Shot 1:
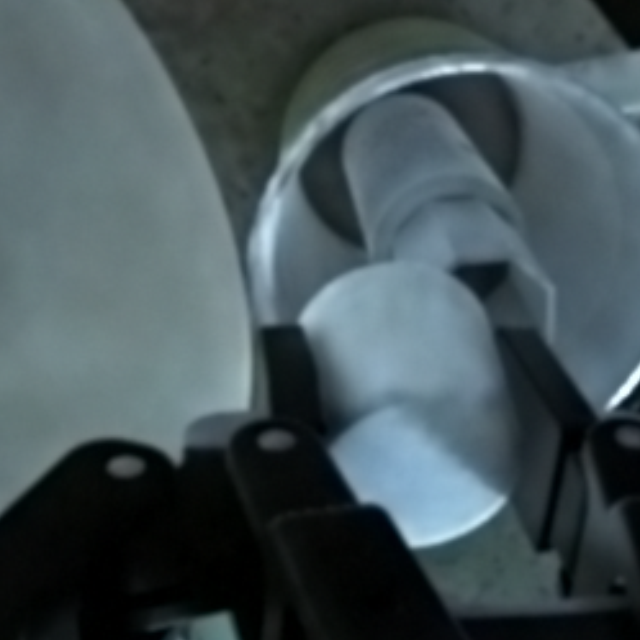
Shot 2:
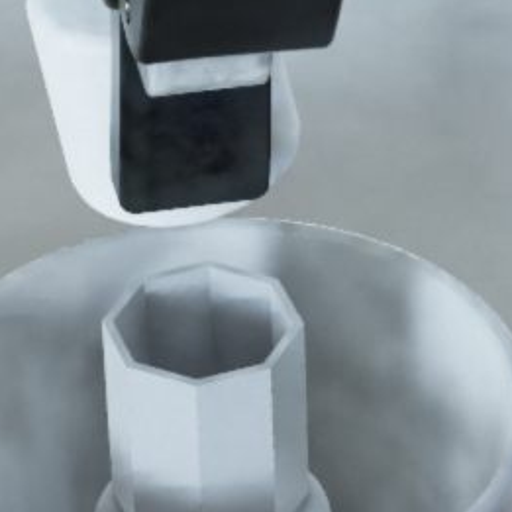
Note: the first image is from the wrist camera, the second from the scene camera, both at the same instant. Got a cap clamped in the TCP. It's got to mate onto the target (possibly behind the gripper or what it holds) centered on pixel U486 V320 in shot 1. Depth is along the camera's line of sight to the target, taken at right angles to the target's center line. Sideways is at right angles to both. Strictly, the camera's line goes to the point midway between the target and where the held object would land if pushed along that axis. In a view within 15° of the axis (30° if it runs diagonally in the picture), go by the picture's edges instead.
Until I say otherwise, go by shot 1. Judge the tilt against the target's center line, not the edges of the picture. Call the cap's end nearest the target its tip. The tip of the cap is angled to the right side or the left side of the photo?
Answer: It is angled to the right side.

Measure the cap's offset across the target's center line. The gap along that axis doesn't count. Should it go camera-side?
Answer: No.

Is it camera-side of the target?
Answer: Yes.

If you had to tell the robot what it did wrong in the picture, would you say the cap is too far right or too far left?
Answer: I'd say it's too far left.

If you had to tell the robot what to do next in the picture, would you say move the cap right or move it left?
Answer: I'd say move it right.

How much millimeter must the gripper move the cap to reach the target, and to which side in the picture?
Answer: 17.7 mm to the right

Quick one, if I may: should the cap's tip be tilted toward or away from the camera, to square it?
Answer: Away
